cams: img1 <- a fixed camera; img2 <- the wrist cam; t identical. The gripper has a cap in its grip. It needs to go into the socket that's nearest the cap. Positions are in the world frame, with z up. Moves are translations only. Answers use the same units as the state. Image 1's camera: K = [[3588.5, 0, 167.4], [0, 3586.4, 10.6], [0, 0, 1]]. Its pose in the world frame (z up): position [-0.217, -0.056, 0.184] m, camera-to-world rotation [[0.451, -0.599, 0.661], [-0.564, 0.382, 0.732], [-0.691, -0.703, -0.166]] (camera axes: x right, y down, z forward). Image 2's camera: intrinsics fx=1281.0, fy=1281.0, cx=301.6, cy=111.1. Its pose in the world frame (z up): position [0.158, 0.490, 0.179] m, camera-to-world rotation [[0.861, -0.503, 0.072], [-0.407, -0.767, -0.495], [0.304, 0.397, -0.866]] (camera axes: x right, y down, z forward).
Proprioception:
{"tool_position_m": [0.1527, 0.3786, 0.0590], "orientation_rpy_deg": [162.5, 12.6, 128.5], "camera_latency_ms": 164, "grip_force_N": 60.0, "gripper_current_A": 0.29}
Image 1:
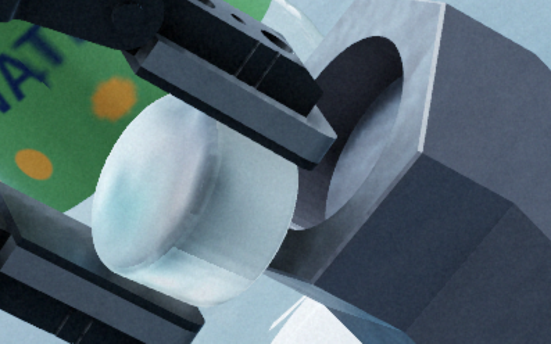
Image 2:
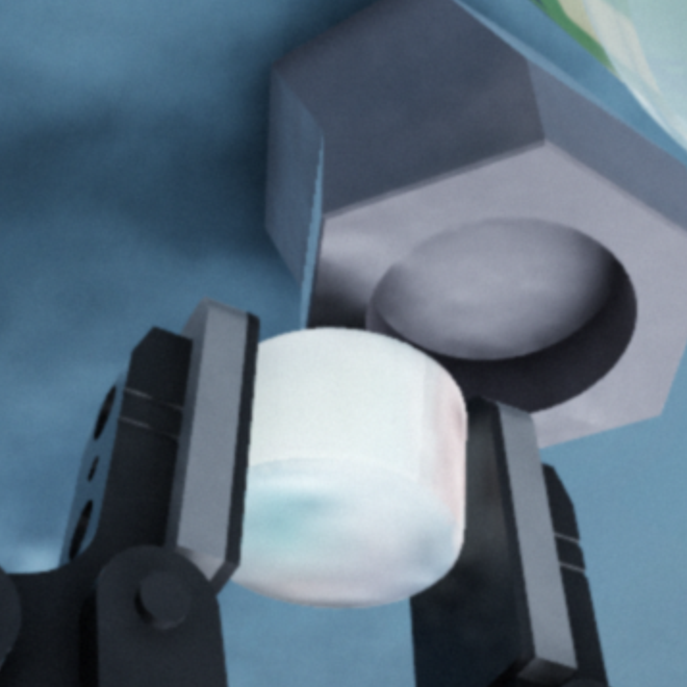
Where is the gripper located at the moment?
[0.1527, 0.3786, 0.0590]
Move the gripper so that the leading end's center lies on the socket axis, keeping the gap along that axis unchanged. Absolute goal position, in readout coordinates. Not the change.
[0.1721, 0.3728, 0.0664]
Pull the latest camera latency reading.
164 ms
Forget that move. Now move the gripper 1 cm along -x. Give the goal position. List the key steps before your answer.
Now at [0.1527, 0.3786, 0.0590]
Move by [-0.0100, 0.0000, 0.0000]
x: 0.1527 - 0.0100 = 0.1427
y: 0.3786 + 0.0000 = 0.3786
z: 0.0590 + 0.0000 = 0.0590
Answer: [0.1427, 0.3786, 0.0590]
